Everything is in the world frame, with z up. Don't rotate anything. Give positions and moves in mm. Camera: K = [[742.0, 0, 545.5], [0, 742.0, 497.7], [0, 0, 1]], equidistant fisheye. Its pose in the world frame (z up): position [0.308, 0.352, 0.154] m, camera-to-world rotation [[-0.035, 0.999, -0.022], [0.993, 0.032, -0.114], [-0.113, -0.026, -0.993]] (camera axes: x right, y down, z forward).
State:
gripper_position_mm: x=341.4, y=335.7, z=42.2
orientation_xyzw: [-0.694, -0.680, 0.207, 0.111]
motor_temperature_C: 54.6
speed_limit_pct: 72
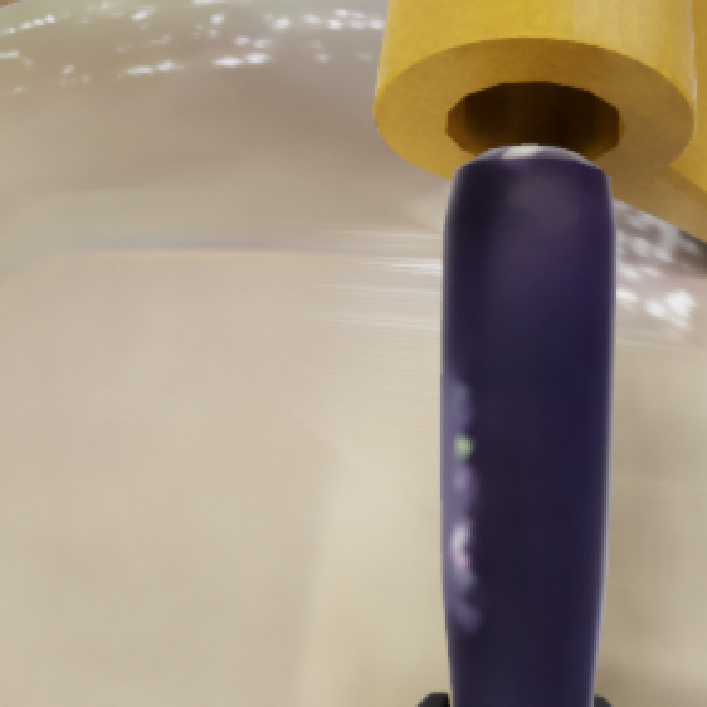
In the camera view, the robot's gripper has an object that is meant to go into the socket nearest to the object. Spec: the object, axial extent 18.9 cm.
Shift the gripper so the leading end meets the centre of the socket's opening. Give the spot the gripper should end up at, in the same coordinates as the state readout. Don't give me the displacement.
x=334.8, y=335.2, z=38.4

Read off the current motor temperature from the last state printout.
54.6 C
